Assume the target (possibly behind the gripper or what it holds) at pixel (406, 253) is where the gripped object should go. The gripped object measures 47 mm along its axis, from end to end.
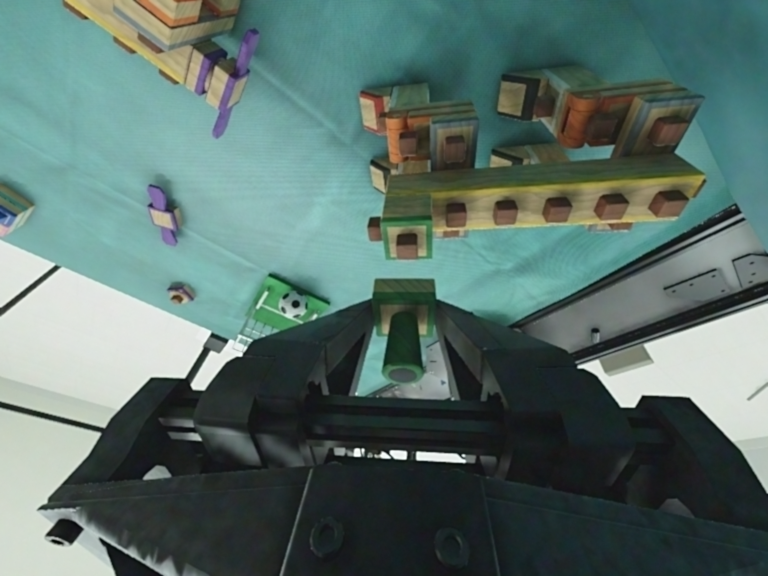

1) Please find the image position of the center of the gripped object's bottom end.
(404, 297)
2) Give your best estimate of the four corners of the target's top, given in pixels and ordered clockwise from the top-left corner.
(395, 245), (416, 244), (417, 261), (397, 261)
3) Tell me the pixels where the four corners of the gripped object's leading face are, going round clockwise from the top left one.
(374, 276), (435, 277), (432, 316), (378, 315)
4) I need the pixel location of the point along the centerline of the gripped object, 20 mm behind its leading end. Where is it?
(403, 326)
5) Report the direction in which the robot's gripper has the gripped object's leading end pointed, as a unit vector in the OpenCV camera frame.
[0.07, -0.71, 0.71]
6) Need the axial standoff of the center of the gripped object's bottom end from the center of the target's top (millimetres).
30.8
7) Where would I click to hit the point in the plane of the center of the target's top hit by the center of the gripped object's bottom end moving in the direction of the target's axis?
(406, 261)
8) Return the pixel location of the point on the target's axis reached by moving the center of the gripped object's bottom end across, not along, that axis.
(404, 290)
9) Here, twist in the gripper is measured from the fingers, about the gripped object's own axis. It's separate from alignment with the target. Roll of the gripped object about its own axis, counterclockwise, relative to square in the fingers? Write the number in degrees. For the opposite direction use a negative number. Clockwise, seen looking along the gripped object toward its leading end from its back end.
0.3
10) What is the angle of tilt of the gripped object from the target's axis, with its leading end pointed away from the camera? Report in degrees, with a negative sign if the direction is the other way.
1.1
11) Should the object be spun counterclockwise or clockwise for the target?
Counterclockwise
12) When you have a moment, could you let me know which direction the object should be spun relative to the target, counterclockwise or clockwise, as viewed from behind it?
Counterclockwise
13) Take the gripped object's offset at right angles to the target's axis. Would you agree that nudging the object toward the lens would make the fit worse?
No
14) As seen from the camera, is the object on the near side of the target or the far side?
far
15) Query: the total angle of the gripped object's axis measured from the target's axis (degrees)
1.5
